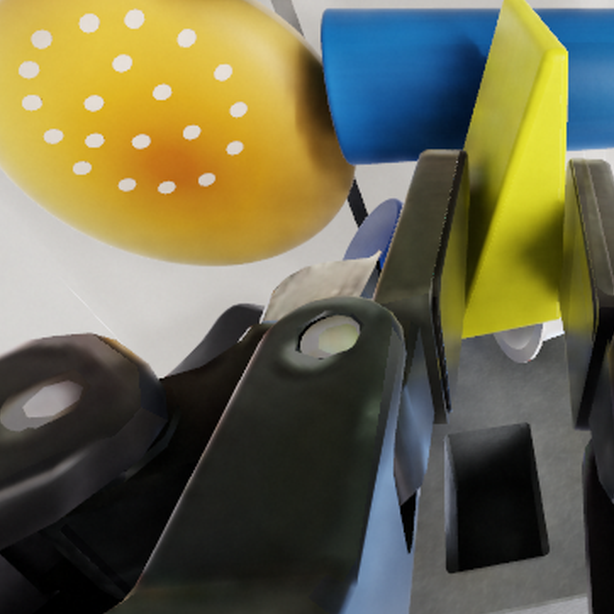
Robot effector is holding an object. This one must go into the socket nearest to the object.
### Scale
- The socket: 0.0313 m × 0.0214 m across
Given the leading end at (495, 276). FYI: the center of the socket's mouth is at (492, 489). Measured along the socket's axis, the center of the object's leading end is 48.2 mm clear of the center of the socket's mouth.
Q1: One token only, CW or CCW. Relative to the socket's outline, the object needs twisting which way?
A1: CW
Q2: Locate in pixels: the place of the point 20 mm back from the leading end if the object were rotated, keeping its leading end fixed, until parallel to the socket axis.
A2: (488, 189)
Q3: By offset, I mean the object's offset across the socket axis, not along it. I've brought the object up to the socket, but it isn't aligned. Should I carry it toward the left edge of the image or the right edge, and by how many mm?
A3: The left edge, 5.0 mm
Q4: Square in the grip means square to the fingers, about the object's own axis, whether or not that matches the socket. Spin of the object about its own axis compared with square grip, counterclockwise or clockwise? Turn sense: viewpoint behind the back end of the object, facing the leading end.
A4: counterclockwise
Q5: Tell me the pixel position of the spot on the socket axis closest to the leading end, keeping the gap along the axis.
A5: (474, 351)
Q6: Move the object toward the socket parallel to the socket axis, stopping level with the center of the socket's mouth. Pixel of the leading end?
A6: (506, 416)
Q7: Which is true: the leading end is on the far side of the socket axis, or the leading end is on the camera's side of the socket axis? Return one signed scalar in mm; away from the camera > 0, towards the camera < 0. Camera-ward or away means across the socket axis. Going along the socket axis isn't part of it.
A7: 18.3
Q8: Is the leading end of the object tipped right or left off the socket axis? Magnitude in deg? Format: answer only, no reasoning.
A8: 2° right
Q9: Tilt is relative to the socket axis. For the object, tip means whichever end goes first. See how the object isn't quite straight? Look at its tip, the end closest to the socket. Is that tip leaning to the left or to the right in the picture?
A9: Right
